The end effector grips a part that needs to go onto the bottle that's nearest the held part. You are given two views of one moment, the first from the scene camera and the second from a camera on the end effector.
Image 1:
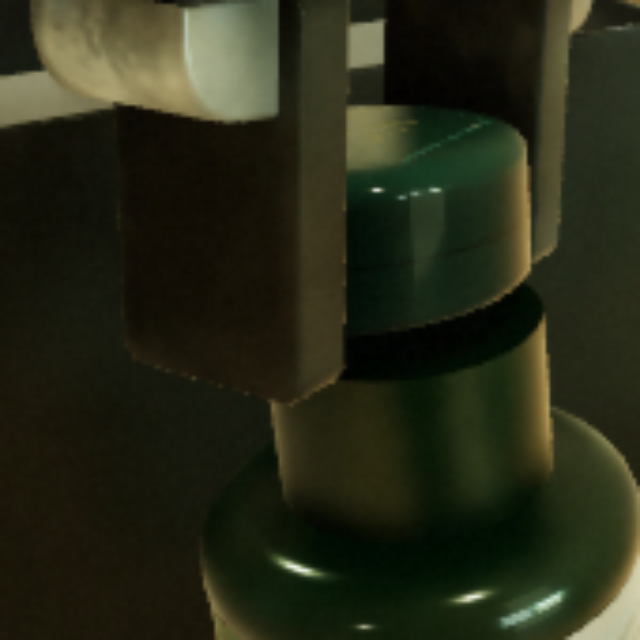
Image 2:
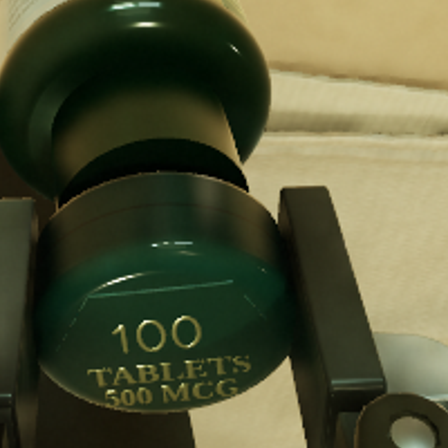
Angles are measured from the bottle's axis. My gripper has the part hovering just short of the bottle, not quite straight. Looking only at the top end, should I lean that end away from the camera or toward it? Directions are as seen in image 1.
Toward the camera.
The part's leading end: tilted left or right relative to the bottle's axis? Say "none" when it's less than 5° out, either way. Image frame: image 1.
none
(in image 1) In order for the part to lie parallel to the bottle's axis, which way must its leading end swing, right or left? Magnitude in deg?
right, 0.9°
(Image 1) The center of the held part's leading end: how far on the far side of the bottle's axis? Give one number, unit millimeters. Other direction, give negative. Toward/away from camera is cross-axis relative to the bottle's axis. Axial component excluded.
4
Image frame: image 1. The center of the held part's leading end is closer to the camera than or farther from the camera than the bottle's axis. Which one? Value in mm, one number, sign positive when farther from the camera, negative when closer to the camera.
4
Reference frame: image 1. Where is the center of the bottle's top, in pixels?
(403, 317)
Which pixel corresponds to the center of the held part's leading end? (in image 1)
(353, 276)
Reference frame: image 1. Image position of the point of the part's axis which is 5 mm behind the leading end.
(349, 233)
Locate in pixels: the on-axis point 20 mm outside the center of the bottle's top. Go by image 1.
(386, 142)
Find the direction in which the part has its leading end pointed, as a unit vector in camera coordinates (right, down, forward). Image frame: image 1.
[0.05, 0.96, 0.27]
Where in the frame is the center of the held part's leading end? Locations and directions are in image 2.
(158, 257)
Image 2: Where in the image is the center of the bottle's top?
(154, 211)
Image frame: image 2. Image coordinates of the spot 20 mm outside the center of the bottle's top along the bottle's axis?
(175, 316)
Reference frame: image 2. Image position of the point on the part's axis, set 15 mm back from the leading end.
(166, 340)
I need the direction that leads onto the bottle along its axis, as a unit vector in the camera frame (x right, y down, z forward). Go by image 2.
[-0.12, -0.55, 0.83]
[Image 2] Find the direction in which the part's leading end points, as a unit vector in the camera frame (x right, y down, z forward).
[-0.04, -0.58, 0.81]
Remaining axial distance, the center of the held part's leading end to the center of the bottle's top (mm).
4 mm
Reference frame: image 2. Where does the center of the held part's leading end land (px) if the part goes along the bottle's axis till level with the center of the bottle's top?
(154, 238)
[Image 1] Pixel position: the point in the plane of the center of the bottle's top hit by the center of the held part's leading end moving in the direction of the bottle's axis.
(357, 309)
